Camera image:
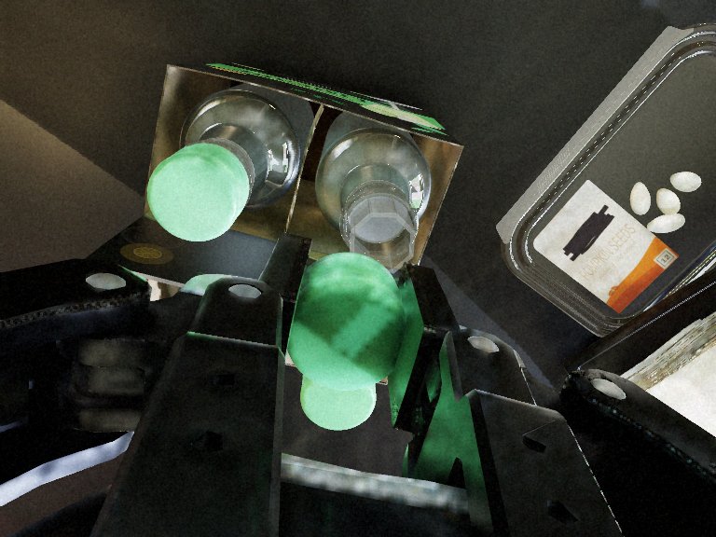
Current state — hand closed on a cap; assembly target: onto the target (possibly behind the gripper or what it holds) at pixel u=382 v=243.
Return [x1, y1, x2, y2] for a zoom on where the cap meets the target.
[190, 150, 450, 410]
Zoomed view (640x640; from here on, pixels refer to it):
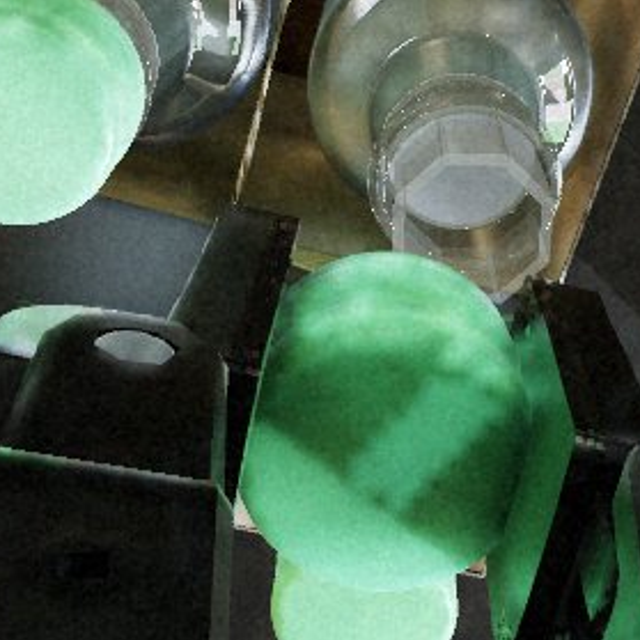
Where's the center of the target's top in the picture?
[472, 230]
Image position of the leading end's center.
[384, 376]
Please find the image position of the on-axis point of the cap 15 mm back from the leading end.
[384, 446]
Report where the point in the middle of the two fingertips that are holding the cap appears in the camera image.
[390, 342]
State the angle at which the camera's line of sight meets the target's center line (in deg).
21°
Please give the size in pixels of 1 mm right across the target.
8.4
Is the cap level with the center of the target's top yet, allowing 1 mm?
no
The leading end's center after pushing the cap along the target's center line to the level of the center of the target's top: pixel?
[387, 245]
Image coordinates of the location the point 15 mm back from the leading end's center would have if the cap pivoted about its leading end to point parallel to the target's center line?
[383, 457]
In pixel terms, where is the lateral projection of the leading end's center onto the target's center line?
[492, 357]
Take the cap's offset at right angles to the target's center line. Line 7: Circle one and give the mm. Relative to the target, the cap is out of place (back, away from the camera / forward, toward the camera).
Back, away from the camera, 1.2 mm
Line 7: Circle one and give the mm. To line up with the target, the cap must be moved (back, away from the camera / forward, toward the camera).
Forward, toward the camera, 1.2 mm
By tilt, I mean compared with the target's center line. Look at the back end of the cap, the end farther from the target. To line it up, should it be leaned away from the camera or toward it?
Away
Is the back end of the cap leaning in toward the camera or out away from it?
toward
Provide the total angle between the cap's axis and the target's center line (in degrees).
4°
